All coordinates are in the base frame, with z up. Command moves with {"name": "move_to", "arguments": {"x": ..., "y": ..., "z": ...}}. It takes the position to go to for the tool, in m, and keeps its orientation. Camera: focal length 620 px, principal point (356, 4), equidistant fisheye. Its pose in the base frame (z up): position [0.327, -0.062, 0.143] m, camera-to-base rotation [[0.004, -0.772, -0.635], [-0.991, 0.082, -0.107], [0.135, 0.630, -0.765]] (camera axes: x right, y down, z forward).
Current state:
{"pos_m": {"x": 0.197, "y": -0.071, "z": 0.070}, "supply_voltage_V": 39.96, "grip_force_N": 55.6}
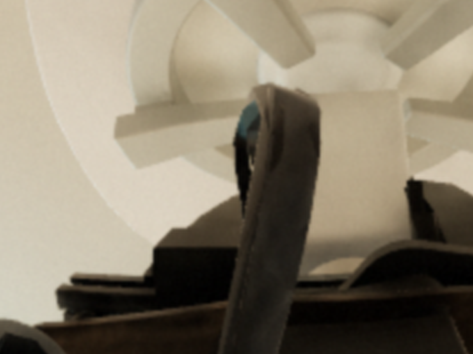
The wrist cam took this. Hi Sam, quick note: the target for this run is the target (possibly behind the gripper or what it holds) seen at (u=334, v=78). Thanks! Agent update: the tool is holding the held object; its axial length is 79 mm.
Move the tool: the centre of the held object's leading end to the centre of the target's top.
{"name": "move_to", "arguments": {"x": 0.201, "y": -0.073, "z": 0.046}}
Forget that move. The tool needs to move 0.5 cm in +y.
{"name": "move_to", "arguments": {"x": 0.197, "y": -0.066, "z": 0.070}}
